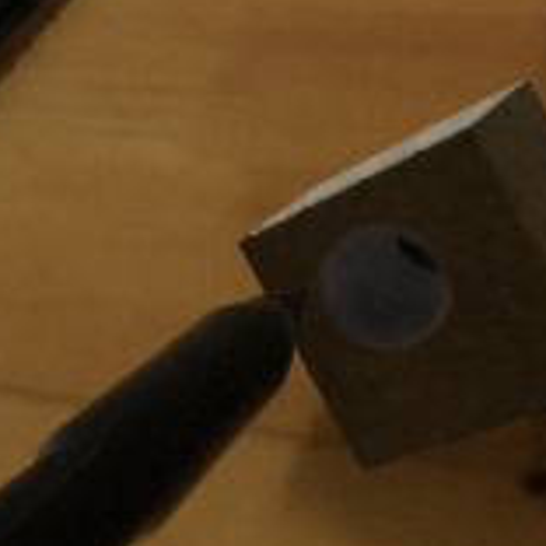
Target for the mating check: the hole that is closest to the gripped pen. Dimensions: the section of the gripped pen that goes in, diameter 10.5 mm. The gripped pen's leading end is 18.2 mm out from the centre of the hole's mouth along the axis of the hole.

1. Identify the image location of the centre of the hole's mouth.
(382, 287)

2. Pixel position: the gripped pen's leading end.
(300, 295)

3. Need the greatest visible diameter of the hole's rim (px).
120 px

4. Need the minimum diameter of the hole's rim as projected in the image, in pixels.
109 px

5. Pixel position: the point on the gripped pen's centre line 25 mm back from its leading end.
(210, 381)

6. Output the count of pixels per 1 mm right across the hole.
8.6

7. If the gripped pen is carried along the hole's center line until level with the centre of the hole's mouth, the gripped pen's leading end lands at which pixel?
(351, 250)

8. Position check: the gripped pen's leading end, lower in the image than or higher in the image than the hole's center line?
Higher

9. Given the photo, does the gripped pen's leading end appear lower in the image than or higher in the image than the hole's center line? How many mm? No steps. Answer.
Higher, 4 mm

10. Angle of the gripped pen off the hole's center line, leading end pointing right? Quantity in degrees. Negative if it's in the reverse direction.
-0.7

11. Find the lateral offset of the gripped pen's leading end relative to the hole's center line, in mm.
6 mm
